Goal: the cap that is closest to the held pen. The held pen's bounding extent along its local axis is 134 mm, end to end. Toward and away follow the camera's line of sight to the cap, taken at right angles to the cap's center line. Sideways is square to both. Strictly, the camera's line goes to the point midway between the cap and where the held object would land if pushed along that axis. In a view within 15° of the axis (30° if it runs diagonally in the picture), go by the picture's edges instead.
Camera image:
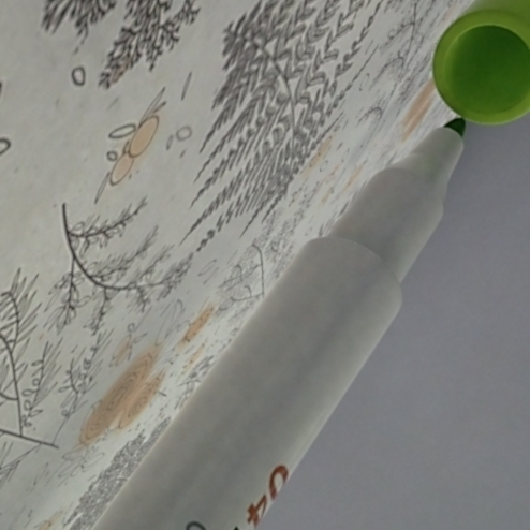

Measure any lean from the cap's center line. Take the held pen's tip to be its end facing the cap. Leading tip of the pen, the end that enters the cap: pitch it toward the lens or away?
Away
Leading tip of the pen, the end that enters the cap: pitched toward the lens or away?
Toward the lens
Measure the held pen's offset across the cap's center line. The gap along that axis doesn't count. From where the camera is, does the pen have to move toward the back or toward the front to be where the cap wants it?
front
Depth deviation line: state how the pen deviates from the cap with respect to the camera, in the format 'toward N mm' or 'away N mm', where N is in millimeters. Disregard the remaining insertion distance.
away 5.1 mm
